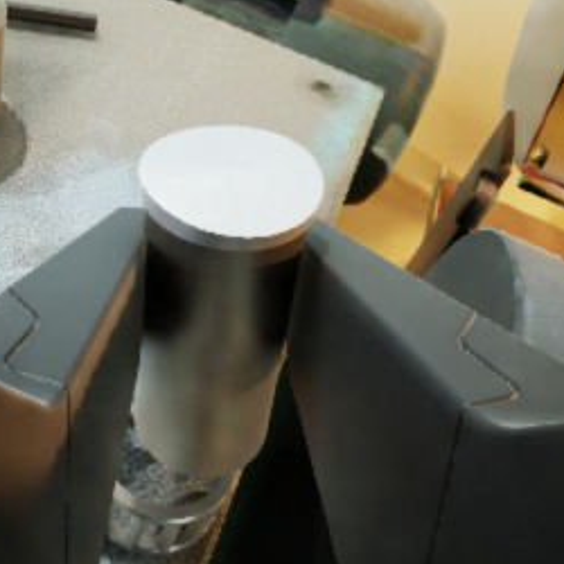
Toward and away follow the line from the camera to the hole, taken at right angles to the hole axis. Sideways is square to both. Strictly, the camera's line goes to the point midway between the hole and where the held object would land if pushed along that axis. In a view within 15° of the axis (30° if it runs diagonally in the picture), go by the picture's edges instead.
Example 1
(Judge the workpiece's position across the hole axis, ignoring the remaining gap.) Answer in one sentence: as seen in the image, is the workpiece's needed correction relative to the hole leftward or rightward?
Its needed correction is leftward.
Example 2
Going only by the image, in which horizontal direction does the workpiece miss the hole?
Rightward
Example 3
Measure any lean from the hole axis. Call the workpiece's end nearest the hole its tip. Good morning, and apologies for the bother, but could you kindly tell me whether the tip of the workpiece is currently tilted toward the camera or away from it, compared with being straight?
Toward
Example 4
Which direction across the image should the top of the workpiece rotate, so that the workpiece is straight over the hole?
Right
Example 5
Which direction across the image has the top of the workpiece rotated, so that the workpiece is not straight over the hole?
Left
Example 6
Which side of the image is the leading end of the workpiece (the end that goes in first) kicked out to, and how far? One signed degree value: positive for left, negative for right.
-11°
